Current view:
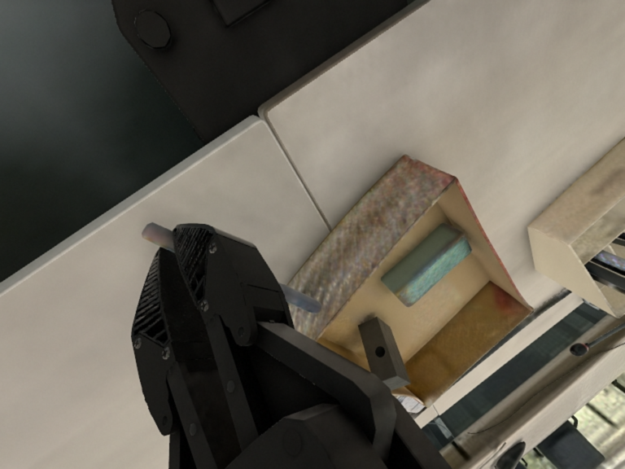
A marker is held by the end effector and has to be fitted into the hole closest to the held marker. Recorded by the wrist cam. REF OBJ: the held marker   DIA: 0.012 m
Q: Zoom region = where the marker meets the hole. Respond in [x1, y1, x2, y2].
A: [260, 240, 420, 400]
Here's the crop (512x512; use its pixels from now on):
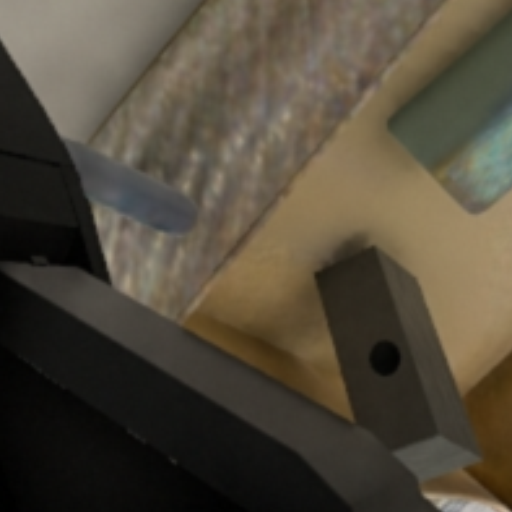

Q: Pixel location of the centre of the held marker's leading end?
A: (185, 218)

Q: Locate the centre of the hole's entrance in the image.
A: (384, 358)

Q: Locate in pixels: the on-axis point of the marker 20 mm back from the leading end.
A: (134, 195)

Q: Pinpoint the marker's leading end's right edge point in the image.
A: (200, 212)

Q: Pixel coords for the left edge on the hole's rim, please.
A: (369, 361)

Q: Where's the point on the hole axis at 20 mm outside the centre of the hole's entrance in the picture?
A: (361, 343)

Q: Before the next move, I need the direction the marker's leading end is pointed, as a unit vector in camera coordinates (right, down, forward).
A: [0.68, 0.46, 0.57]

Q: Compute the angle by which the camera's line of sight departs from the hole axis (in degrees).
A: 28

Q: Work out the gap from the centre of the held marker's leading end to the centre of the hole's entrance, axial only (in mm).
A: 142

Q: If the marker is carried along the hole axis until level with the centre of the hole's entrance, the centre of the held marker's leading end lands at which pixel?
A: (403, 359)

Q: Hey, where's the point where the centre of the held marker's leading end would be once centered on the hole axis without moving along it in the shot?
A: (164, 219)

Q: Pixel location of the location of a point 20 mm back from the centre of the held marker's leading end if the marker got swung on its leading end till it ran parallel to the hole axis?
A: (141, 190)

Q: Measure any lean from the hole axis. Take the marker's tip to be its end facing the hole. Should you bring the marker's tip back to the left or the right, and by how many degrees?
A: The left, 7°

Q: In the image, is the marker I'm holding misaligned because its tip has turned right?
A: Yes

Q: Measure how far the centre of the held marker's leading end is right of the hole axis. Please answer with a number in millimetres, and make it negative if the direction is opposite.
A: 7

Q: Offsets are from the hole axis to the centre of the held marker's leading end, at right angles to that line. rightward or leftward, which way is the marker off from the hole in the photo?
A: rightward

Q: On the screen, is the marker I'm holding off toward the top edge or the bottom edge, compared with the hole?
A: bottom
